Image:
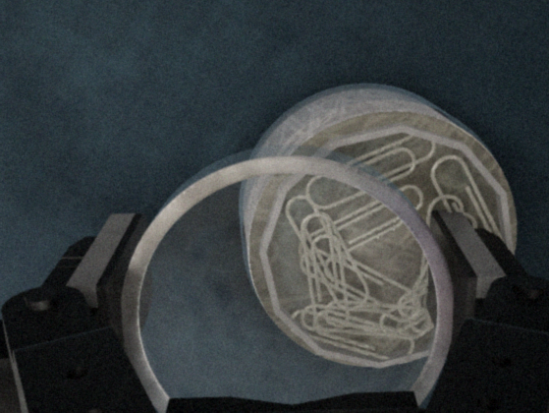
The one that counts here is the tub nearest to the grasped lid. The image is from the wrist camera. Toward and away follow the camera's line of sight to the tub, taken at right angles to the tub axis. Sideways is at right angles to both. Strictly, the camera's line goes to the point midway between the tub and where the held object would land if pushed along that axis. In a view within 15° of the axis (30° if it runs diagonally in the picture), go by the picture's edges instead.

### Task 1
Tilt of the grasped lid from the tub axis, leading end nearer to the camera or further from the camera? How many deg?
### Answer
further, 5°

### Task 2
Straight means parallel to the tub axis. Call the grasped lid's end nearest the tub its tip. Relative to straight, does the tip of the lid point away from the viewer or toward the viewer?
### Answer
away
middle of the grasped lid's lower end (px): (288, 295)
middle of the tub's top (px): (390, 253)
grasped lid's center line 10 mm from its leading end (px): (289, 316)
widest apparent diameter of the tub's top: 259 px
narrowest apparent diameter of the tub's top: 231 px
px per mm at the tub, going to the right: 4.8
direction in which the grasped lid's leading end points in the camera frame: [-0.05, -0.22, 0.97]
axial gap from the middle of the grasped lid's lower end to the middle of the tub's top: 6.2 mm
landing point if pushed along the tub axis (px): (285, 281)
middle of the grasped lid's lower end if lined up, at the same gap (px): (397, 265)
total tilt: 6°
